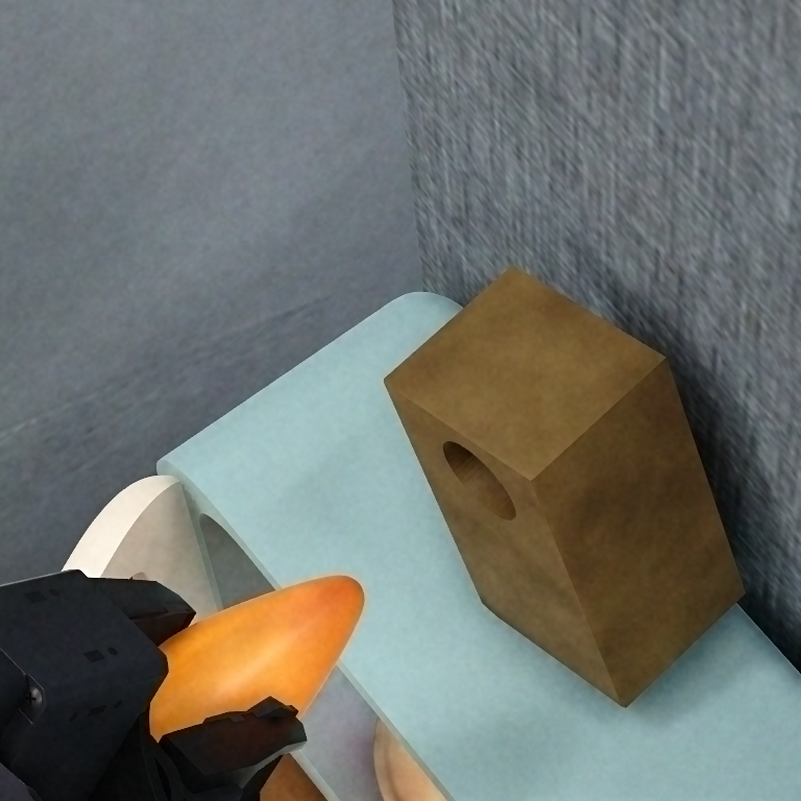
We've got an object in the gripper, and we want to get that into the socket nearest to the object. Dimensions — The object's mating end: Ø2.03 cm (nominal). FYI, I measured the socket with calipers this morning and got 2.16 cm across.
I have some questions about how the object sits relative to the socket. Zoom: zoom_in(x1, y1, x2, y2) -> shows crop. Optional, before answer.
zoom_in(100, 301, 600, 801)
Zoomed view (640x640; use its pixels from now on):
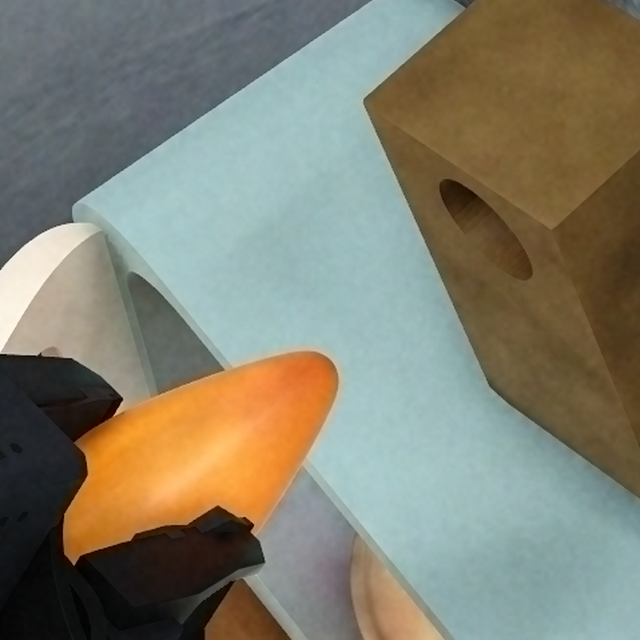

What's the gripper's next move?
Tilt the object's rear end 3° down in the image and 3° towards the camera, pivoting on its leading end. Move the object 0.9 mm down in the image and 3.3 mm away from the camera. Then guide it straight in.
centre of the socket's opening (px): [485, 229]
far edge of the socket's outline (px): [471, 242]
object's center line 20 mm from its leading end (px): [236, 440]
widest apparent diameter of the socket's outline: 133 px
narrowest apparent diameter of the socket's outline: 38 px
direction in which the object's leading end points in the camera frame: [0.76, -0.61, 0.24]
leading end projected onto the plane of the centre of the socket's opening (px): [486, 221]
